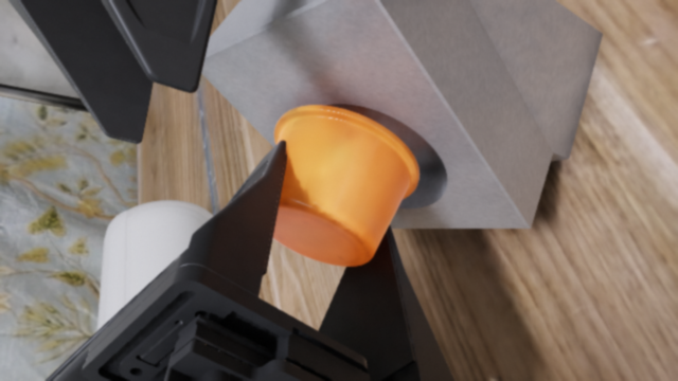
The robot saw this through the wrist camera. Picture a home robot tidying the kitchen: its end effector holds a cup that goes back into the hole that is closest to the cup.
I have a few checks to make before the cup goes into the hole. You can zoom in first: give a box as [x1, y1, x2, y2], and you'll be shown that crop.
[150, 0, 530, 380]
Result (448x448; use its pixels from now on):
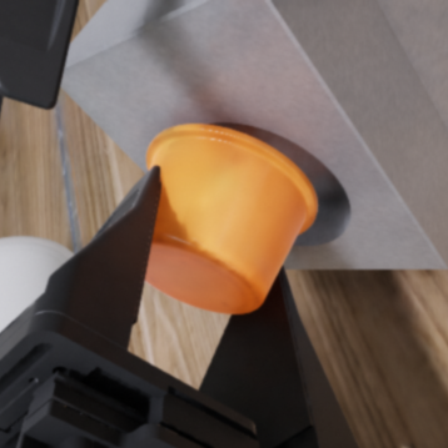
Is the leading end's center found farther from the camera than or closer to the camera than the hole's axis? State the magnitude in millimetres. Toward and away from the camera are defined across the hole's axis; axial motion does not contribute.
0.5 mm closer
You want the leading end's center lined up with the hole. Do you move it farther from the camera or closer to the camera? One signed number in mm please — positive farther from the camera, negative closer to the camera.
0.5
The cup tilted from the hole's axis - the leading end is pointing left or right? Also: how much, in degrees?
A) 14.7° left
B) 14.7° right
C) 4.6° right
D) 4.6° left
D
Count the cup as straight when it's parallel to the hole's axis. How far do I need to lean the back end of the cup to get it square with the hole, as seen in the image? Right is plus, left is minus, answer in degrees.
-4.6°
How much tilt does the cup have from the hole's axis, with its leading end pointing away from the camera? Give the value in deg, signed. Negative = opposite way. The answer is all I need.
-0.2
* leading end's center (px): (231, 185)
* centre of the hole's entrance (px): (260, 190)
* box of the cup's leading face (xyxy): [148, 123, 318, 235]
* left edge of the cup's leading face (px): (148, 148)
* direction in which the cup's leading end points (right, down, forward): [0.34, -0.82, 0.46]
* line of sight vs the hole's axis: 57.7°
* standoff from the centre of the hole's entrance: 4.2 mm
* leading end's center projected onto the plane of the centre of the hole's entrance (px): (235, 176)
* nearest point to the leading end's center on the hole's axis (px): (256, 199)
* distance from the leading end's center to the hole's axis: 10.1 mm
